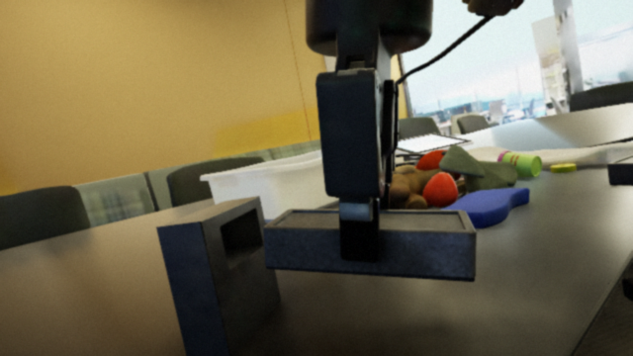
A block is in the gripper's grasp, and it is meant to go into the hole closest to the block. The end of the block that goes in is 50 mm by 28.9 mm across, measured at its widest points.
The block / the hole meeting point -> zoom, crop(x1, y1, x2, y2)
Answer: crop(150, 16, 490, 356)
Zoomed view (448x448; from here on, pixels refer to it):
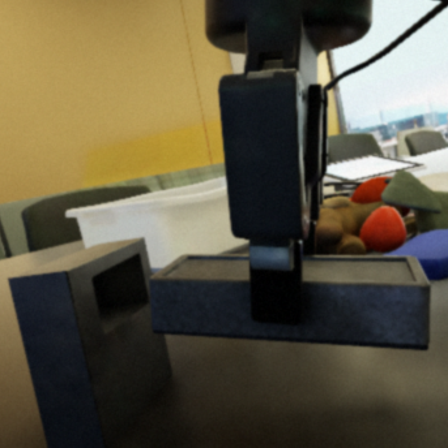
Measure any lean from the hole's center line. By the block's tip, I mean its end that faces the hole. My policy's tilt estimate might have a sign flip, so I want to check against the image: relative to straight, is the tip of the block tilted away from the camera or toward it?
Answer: The tip is tilted toward the camera.
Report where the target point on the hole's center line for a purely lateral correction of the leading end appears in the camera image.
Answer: [165, 285]
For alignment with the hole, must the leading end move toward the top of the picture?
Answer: yes
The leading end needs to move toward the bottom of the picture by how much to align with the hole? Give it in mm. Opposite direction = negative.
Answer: -2.6
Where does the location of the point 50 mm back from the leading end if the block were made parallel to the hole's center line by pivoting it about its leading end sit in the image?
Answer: [257, 281]
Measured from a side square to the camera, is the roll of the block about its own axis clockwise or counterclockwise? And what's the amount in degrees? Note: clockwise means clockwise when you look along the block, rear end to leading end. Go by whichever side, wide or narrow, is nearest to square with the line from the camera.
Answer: counterclockwise, 18°
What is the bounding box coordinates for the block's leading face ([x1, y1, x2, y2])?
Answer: [146, 254, 184, 334]
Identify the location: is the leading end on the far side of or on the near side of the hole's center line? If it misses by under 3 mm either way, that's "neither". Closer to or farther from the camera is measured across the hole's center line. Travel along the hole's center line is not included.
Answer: neither
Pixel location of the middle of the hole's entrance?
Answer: [123, 290]
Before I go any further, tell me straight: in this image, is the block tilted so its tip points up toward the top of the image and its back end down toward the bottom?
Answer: Yes
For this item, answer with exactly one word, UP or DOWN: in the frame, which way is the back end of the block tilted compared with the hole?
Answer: DOWN
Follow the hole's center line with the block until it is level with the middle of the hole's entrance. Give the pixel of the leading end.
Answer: [124, 295]
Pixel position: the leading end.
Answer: [167, 290]
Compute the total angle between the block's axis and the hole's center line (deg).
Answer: 8°
